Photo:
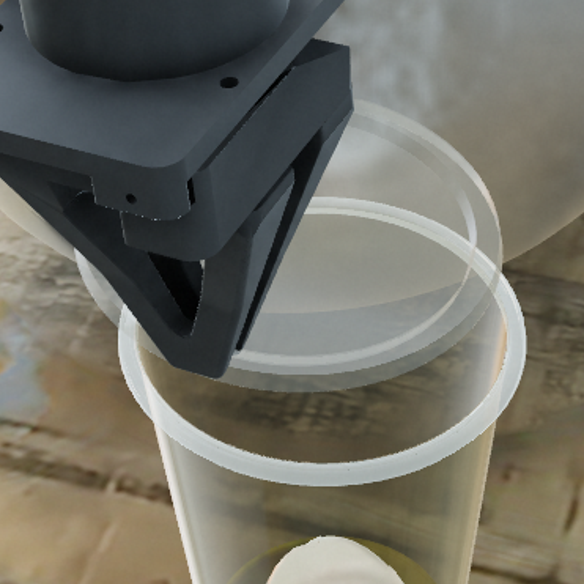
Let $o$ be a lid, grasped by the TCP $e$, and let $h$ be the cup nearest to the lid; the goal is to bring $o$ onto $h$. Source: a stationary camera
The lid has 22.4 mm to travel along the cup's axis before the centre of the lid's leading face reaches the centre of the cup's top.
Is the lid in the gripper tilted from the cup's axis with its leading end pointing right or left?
Left
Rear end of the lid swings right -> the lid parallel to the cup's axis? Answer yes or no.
No
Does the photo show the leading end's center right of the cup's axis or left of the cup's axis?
Left
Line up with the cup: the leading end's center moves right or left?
Right
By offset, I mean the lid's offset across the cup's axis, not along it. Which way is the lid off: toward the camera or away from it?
Away from the camera, 11 mm.
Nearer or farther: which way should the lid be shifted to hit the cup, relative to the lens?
Nearer
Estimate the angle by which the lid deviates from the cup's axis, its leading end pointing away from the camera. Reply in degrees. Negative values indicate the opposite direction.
2
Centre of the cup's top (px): (322, 324)
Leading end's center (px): (289, 234)
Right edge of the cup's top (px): (526, 326)
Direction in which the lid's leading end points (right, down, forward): [-0.08, 0.72, 0.68]
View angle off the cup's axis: 47 degrees
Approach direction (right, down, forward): [-0.02, 0.75, 0.66]
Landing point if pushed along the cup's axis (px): (289, 297)
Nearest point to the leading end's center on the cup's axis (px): (323, 261)
